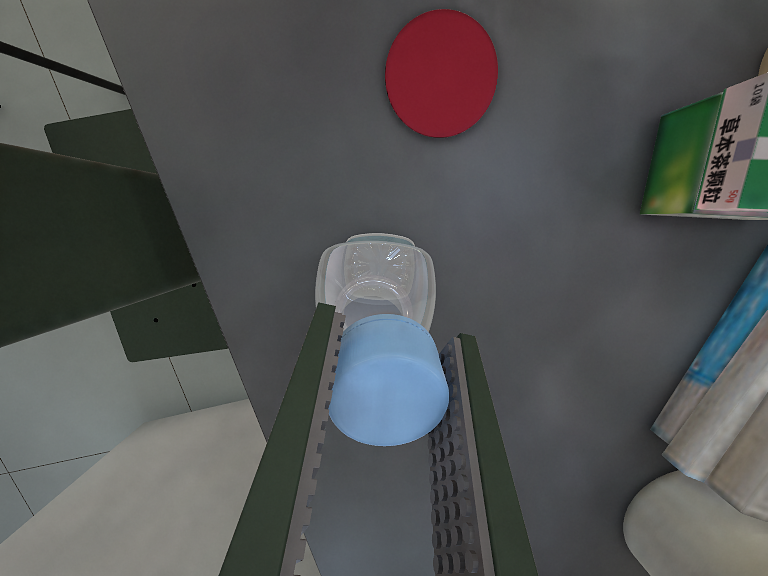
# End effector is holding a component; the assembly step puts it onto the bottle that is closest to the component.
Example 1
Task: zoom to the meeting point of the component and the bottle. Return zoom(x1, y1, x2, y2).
zoom(290, 260, 520, 490)
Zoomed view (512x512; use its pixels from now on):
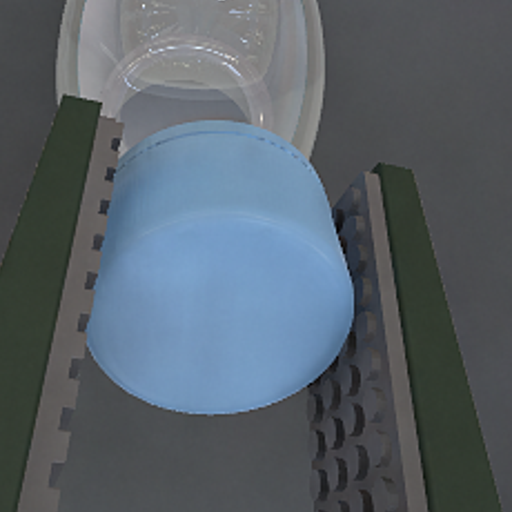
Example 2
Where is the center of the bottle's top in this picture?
[184, 121]
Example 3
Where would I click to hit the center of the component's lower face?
[210, 218]
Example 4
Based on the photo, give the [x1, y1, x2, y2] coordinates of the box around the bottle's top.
[98, 36, 271, 202]
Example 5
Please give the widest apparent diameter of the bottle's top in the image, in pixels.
177 px
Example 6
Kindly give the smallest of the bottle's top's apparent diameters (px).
166 px
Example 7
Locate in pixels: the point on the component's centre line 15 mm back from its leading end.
[217, 300]
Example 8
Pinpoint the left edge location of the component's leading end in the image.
[94, 215]
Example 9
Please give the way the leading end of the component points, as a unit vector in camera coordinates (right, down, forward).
[-0.05, -0.43, 0.90]
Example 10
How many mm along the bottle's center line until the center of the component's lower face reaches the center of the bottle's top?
38 mm
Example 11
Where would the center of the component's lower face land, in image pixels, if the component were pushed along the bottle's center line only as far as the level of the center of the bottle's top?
[211, 131]
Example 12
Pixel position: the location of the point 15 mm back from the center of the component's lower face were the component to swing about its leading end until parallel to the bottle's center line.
[210, 275]
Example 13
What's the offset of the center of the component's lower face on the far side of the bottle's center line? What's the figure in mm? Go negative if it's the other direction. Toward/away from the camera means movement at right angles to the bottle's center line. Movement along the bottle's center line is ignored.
1
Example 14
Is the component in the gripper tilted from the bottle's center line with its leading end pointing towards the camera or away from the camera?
towards
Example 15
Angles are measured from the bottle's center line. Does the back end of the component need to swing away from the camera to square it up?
No
